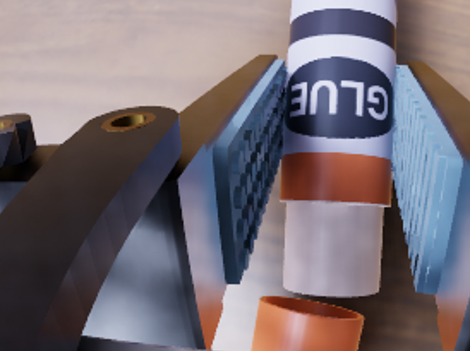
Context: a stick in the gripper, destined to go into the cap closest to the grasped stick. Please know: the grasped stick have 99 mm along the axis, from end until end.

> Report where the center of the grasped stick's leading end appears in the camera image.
x=331, y=288
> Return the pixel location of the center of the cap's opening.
x=311, y=307
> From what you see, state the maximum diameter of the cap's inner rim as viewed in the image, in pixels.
95
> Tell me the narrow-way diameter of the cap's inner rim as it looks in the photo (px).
13
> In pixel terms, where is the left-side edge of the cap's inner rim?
x=265, y=298
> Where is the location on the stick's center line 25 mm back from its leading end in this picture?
x=336, y=182
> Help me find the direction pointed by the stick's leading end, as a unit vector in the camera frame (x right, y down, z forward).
[-0.05, 1.00, 0.05]
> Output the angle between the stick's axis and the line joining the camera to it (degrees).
81
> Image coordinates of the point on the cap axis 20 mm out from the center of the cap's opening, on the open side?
x=327, y=227
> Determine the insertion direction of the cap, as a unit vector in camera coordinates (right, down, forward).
[-0.19, 0.98, -0.03]
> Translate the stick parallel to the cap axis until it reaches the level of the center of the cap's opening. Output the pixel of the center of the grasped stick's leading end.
x=326, y=311
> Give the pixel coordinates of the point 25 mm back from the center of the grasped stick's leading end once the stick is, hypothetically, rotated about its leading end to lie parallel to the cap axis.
x=350, y=185
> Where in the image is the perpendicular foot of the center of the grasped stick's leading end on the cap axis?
x=316, y=284
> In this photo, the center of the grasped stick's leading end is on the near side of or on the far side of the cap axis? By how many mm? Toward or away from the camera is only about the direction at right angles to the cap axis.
Can't tell exactly from this view: somewhere between 14.0 mm to the near side and 0.0 mm. A closer look or another angle would help.
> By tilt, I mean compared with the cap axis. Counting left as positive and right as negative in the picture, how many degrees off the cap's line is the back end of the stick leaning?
8°
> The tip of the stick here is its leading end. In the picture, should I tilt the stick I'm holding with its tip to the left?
Yes
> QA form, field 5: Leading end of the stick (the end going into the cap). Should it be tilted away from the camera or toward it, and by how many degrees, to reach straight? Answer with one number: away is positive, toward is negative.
-5°
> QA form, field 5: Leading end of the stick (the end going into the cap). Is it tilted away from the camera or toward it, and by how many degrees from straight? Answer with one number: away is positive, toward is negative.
5°
